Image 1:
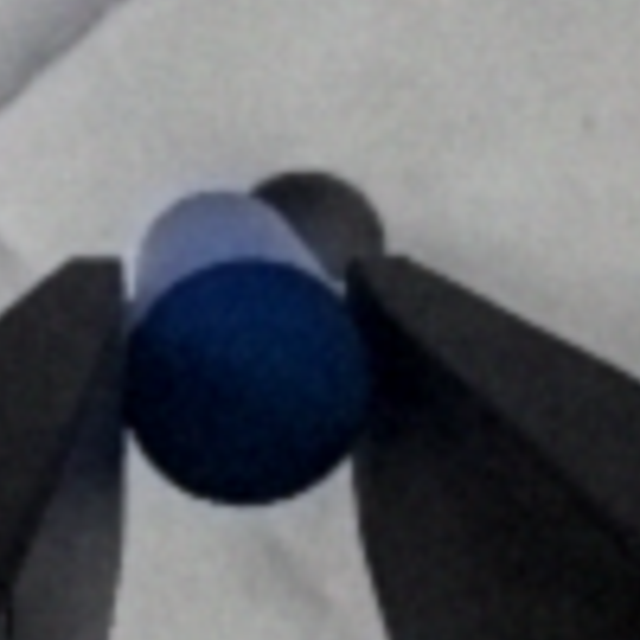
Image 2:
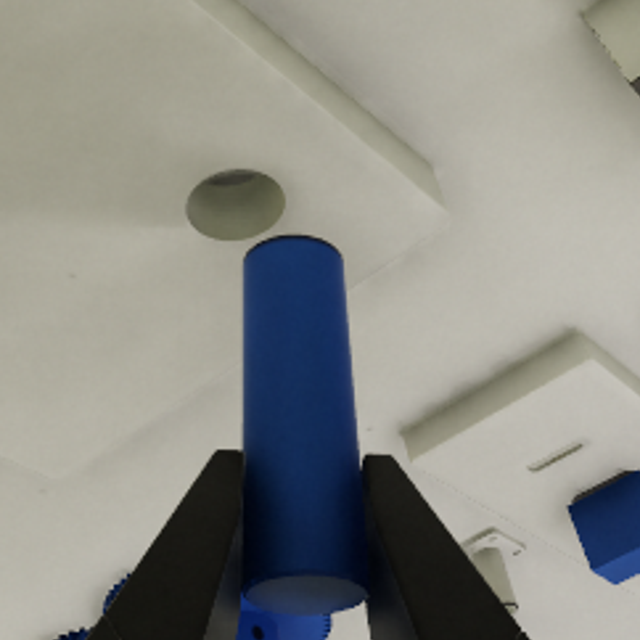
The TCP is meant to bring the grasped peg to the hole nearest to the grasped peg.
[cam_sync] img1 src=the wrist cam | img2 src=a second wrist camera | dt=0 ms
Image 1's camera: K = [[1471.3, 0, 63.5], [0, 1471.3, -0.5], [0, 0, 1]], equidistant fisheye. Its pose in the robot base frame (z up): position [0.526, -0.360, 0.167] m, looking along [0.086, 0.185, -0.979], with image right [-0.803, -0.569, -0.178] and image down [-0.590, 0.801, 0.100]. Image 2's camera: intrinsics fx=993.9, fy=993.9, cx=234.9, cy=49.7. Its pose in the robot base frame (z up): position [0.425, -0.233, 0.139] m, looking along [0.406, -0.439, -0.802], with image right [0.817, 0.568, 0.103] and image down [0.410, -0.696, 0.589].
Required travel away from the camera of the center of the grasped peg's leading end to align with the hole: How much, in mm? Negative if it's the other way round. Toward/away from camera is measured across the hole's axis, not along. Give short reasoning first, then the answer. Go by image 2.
Image 2: leading end at [292, 261], hole at [235, 206]
Image 1: leading end at [219, 273], hole at [304, 250]
Let g be the gap along the axis, d the offset away from image 2's camera, and s the offset to the right in image 2
s ≈ 7.8 mm
In image 2 it looks 9.9 mm out along the axis: 0.71 g + 0.7 d - 0.02 s = 9.9
In image 1 it looks 2.8 mm out along the axis: 0.27 g - 0.95 d + 0.16 s = 2.8
Solving: g = 12.3 mm, d = 1.9 mm
Answer: -1.9
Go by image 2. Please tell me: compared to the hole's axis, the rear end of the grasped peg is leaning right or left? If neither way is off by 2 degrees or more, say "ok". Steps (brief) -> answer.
Leading end at [292, 261]
30 mm back along its center line: [300, 445]
If it were straight, that would be at [325, 428]
The difference has a component of 27.6 px left
At about 7.26 px/mm, that's 27.6 / 7.26 = 3.8 mm
Its rear end leans asin(3.8 / 30) = 7° that way, so its leading end points right
Answer: Left
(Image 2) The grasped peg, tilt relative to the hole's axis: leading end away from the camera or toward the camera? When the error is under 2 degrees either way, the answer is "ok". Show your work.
If it were straight, the grasped peg would be seen about 49° from end-on
It's seen about 57° from end-on
Its rear end leans 57 - 49 = 8° away from the camera, so its leading end points toward the camera
Answer: Toward
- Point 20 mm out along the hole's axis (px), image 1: [299, 309]
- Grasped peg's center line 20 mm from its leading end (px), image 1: [228, 309]
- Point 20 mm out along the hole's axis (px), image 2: [249, 300]
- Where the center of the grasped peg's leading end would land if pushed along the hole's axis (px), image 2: [281, 206]
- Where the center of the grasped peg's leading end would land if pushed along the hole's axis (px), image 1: [228, 240]
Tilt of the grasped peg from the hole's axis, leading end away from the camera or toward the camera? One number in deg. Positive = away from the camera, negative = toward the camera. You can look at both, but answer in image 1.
9
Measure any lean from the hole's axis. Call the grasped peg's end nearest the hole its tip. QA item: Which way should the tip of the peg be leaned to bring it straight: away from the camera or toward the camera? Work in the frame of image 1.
The tip should be leaned 9° toward the camera.
